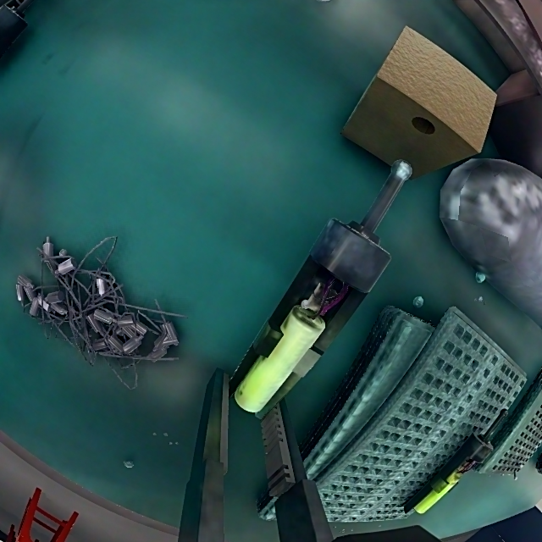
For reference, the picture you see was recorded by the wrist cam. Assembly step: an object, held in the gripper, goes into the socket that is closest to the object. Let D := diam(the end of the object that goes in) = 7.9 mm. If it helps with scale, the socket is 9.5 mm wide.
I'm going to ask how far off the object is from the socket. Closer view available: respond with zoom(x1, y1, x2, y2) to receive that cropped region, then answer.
zoom(340, 100, 480, 240)
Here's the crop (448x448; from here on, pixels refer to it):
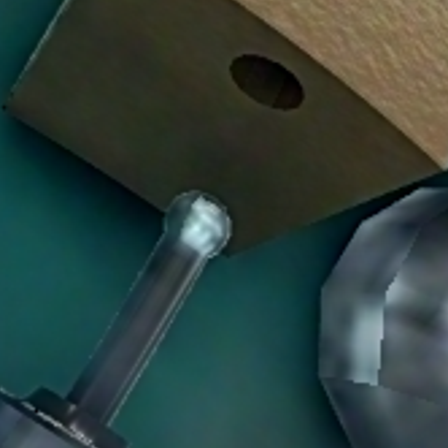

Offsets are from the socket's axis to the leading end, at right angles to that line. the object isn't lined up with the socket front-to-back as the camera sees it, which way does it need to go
forward, toward the camera

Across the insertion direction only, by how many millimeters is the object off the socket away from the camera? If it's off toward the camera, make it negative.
+5 mm

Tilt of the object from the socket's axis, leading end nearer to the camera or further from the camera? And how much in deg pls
8 deg nearer

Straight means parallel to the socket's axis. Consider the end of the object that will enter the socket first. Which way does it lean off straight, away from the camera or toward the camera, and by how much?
Toward the camera, 8°

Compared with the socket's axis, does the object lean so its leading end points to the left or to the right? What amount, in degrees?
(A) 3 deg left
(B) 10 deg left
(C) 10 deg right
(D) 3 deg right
D

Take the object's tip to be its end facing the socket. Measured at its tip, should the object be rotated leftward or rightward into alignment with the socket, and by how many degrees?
Leftward, 3°

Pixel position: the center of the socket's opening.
(266, 82)

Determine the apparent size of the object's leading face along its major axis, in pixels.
54

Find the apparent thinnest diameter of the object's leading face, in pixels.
17

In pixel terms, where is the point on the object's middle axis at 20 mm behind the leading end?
(128, 343)

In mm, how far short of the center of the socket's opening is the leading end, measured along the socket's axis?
15 mm

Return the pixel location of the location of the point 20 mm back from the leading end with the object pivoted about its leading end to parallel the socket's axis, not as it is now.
(139, 344)

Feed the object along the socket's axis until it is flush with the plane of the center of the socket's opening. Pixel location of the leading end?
(257, 102)

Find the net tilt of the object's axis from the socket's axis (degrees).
9
